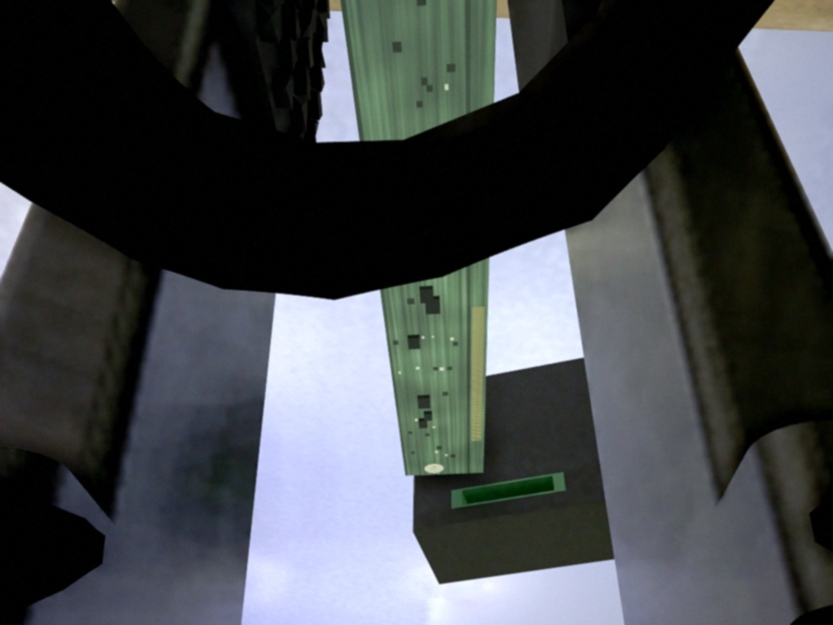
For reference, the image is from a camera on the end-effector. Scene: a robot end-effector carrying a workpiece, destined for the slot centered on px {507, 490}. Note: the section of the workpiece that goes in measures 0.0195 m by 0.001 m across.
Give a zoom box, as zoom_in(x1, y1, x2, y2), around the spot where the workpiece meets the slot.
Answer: zoom_in(280, 255, 650, 625)
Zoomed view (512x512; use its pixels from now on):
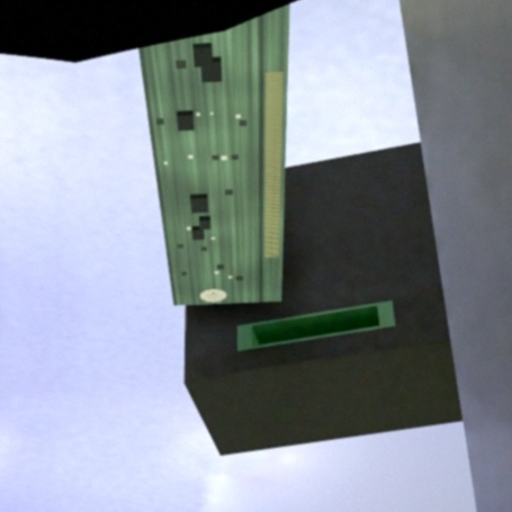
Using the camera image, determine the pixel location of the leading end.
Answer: (227, 301)
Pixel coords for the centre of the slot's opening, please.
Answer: (314, 325)
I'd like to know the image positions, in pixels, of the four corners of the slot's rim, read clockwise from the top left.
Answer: (251, 325), (377, 305), (380, 325), (252, 346)
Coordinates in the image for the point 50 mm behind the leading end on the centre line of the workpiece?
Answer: (219, 151)
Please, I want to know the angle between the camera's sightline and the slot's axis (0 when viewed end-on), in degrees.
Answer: 37 degrees
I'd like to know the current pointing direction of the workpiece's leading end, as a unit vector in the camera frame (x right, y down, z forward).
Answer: [0.05, 0.59, 0.81]
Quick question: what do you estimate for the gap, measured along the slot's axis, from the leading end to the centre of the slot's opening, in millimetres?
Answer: 4 mm
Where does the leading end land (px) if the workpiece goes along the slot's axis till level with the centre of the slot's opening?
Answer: (232, 312)
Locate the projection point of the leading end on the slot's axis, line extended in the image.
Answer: (310, 313)
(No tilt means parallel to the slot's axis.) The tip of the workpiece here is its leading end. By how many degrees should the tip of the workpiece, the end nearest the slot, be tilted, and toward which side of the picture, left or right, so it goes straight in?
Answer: 9° to the right
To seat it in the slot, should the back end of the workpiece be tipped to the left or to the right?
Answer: left
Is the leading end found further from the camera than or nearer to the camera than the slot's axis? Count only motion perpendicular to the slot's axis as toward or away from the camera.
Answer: Further
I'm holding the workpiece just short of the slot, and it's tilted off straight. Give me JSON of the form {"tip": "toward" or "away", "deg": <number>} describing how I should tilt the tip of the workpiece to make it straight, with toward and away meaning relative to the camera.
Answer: {"tip": "toward", "deg": 15}
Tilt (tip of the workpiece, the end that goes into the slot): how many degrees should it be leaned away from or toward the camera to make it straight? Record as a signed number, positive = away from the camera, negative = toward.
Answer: -15°
